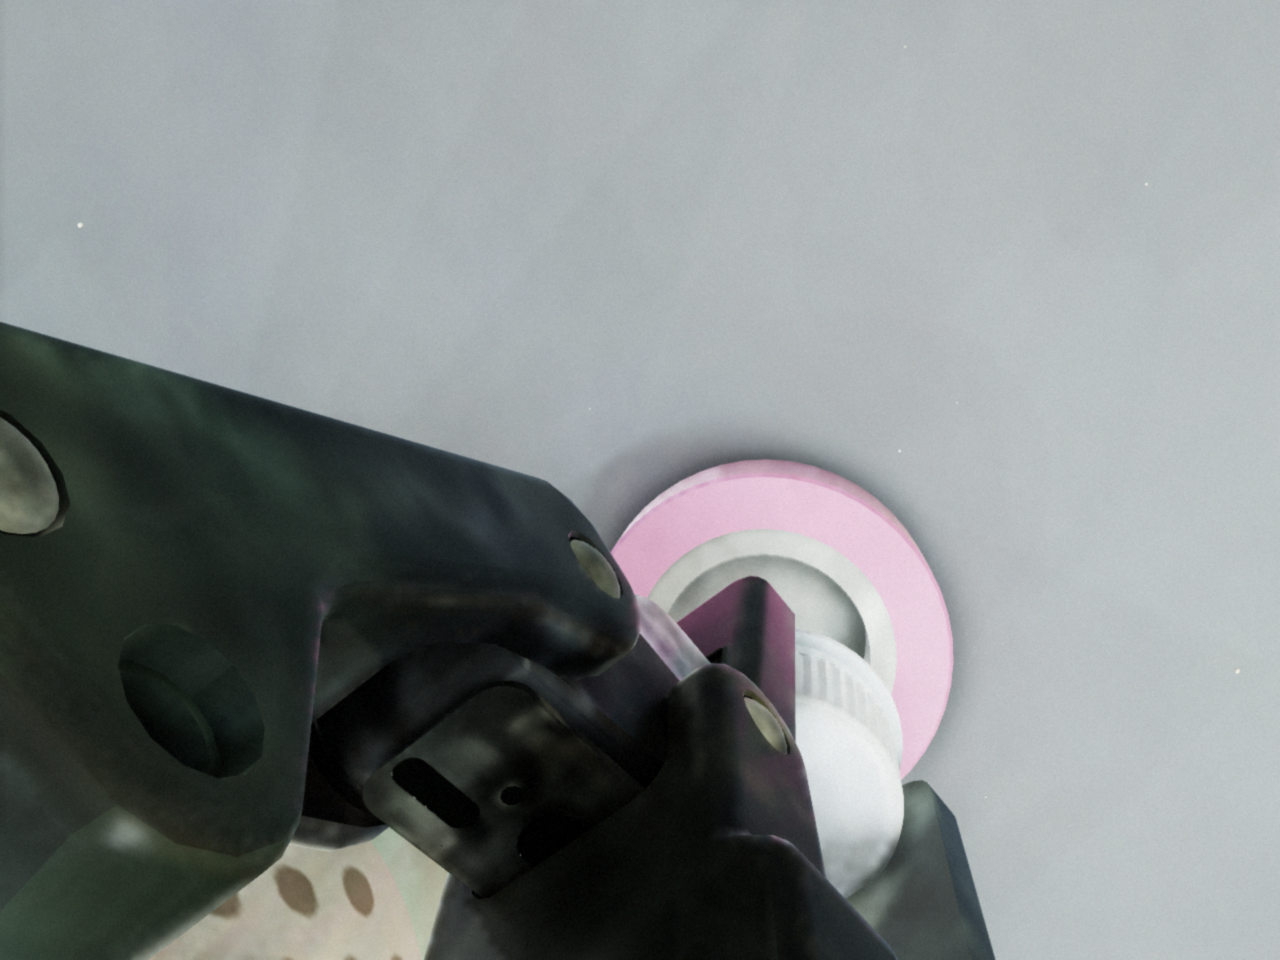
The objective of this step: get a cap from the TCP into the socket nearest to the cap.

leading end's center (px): [778, 738]
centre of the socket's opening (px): [763, 657]
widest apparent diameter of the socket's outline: 213 px
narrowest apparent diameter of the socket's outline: 203 px
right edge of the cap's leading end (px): [901, 744]
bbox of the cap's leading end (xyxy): [659, 625, 901, 845]
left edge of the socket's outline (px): [658, 653]
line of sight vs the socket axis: 16°
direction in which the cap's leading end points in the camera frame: [0.11, -0.26, 0.96]
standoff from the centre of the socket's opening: 32.4 mm
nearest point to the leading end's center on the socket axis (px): [759, 736]
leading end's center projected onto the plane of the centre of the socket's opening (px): [779, 659]

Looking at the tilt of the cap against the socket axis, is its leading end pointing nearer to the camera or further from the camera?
nearer
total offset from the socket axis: 2.2 mm
